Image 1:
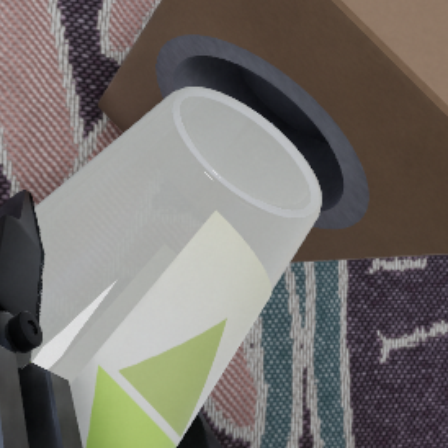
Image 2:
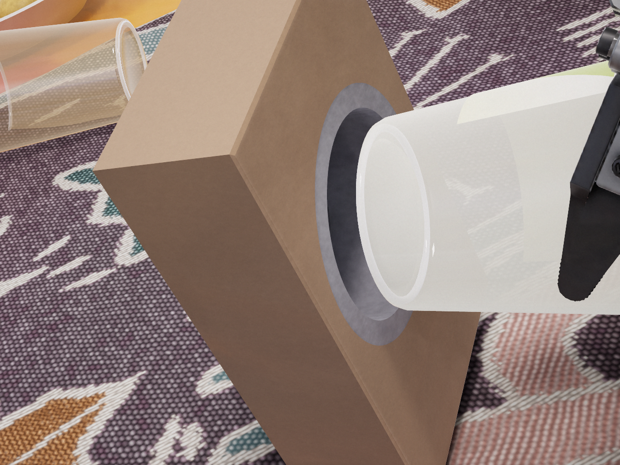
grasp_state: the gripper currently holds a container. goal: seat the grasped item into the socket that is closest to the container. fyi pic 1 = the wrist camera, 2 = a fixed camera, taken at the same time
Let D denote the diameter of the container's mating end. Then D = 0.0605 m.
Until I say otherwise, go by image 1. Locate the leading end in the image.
[241, 148]
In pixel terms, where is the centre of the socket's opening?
[250, 136]
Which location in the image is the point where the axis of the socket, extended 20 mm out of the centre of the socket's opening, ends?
[207, 182]
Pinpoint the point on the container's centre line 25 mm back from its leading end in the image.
[190, 208]
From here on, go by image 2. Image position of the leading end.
[388, 217]
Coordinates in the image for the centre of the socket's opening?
[373, 213]
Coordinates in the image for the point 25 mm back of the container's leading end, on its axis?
[471, 206]
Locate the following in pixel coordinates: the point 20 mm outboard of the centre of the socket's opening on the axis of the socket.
[439, 207]
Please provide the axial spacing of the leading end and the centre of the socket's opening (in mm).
3.3
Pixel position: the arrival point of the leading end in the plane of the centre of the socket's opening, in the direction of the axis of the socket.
[378, 218]
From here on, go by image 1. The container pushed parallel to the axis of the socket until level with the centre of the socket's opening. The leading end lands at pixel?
[248, 141]
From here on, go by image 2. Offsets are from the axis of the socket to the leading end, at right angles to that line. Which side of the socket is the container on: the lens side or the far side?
the far side
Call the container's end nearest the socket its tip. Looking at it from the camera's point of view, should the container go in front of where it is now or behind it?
front
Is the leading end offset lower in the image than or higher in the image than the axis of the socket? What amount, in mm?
1.5 mm lower
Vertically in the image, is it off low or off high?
Low
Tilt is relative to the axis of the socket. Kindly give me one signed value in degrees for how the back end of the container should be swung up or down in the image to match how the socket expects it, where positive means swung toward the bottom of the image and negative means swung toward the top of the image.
+2°
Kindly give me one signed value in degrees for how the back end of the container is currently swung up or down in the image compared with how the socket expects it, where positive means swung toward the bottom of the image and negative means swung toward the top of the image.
-2°
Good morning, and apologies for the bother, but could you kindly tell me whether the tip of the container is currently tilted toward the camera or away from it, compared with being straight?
Toward
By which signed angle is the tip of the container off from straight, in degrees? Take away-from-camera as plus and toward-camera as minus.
-2°
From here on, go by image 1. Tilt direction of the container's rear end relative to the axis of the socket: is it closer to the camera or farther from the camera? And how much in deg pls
1° farther
